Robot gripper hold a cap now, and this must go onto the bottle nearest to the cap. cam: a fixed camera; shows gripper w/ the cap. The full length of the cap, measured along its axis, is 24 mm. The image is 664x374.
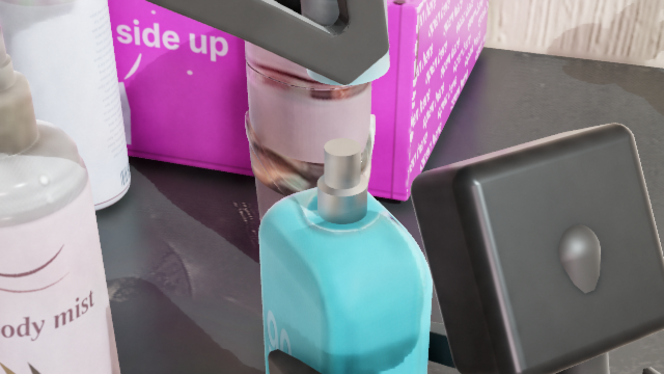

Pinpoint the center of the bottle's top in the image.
[342, 147]

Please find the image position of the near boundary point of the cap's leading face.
[348, 85]

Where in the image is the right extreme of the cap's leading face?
[389, 64]

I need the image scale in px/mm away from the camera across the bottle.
1.8

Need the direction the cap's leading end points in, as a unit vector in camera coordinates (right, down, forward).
[0.07, 0.84, 0.54]

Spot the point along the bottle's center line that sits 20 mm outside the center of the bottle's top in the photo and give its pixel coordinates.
[342, 79]

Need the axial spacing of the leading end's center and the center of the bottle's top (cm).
2.4

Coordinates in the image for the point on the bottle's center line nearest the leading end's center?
[342, 64]

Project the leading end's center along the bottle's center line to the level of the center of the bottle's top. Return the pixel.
[347, 149]

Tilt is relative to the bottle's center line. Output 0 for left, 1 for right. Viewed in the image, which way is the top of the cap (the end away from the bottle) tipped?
0

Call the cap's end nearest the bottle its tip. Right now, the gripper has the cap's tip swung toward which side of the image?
Right

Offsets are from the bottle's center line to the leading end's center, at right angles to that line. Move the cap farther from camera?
Yes

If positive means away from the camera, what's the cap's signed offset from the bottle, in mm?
-1 mm
